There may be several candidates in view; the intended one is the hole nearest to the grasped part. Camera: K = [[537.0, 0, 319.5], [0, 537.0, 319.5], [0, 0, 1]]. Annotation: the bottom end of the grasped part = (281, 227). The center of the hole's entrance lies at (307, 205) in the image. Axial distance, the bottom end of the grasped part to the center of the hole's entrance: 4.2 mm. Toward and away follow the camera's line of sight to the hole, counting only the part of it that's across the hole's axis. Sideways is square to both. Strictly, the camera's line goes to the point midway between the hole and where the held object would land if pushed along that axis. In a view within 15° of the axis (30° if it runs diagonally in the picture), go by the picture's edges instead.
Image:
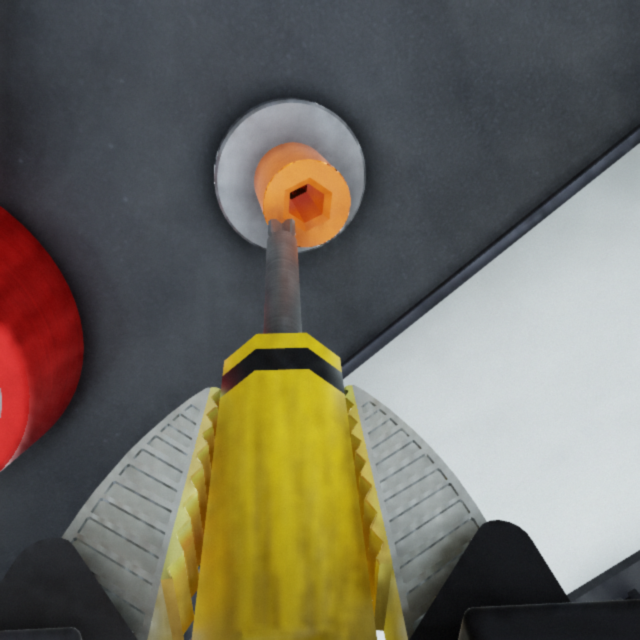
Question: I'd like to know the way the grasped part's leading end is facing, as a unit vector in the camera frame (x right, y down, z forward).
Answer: [-0.06, -0.62, 0.78]

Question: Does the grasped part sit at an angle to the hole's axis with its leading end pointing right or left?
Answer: Right

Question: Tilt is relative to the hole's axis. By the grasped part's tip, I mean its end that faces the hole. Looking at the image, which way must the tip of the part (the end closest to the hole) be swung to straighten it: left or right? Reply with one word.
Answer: left

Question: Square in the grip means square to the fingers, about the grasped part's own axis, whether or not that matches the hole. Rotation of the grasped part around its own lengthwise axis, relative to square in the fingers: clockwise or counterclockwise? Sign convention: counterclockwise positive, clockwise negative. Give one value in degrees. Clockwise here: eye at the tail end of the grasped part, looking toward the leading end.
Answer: 1

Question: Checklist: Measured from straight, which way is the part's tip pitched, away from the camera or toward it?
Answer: The tip is pitched 7° toward the camera.

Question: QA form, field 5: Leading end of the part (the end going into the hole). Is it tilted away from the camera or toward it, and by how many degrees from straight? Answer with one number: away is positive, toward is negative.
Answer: -7°

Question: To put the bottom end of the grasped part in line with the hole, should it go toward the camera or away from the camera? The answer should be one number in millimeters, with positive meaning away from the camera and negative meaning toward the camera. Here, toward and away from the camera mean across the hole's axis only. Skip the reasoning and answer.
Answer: -1

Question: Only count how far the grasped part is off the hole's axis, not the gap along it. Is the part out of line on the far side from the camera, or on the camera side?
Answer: On the far side from the camera, 1 mm.

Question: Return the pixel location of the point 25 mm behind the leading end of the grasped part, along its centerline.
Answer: (282, 272)

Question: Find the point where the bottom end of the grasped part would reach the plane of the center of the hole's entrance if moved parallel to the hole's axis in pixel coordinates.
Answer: (280, 223)

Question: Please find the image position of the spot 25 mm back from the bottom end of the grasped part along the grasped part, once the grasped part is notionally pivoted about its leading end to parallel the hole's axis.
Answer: (294, 255)
